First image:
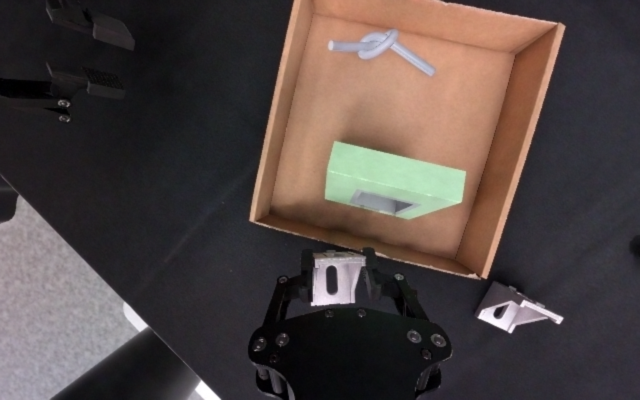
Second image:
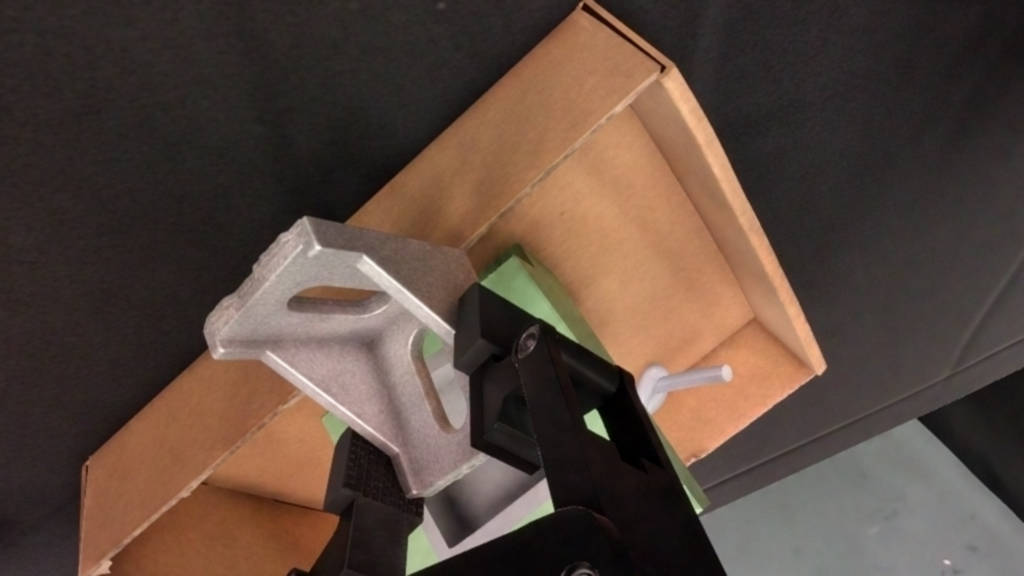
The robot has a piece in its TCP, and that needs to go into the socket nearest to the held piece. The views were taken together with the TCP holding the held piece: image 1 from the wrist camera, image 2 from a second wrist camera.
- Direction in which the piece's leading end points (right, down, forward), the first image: [-0.03, -0.99, 0.12]
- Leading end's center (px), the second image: (452,366)
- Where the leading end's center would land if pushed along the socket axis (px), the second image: (526,382)
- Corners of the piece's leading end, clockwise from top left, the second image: (413,308), (435,289), (497,432), (471,450)
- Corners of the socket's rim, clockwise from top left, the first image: (361,191), (413,204), (394,213), (353,203)
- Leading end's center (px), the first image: (334,251)
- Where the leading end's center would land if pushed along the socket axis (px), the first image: (347,196)
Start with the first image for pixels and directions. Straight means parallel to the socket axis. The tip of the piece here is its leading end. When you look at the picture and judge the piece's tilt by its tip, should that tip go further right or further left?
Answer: The tip should go further right.
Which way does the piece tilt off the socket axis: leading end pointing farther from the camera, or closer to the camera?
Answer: Closer
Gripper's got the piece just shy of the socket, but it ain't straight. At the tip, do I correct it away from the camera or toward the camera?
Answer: Away
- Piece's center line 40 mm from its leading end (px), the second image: (284,370)
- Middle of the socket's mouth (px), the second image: (459,443)
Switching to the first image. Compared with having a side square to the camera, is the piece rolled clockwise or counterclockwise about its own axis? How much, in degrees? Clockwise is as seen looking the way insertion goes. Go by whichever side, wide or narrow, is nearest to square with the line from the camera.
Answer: Clockwise, 11.1°
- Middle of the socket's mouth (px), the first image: (380,203)
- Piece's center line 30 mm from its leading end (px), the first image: (336,293)
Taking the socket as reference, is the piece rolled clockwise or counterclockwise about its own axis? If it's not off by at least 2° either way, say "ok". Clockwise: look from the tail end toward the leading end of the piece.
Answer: Clockwise
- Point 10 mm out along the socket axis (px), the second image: (442,443)
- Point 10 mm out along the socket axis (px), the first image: (377,216)
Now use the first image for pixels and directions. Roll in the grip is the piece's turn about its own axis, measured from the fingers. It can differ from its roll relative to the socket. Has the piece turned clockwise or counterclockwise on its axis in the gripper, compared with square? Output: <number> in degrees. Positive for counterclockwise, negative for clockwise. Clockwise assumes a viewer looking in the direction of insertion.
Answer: -8.6
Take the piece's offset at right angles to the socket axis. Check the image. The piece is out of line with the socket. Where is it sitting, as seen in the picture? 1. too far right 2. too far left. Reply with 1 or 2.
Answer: 2
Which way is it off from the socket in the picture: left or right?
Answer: Left
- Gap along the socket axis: 43 mm
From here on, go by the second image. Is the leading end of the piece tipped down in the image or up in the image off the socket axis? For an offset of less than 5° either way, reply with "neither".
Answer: Up
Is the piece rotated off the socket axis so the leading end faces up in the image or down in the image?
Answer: Up
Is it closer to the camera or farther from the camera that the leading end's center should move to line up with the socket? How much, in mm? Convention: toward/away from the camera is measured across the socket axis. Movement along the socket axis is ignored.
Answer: Farther, 18 mm
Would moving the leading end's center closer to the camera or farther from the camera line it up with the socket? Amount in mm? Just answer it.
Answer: Farther, 18 mm
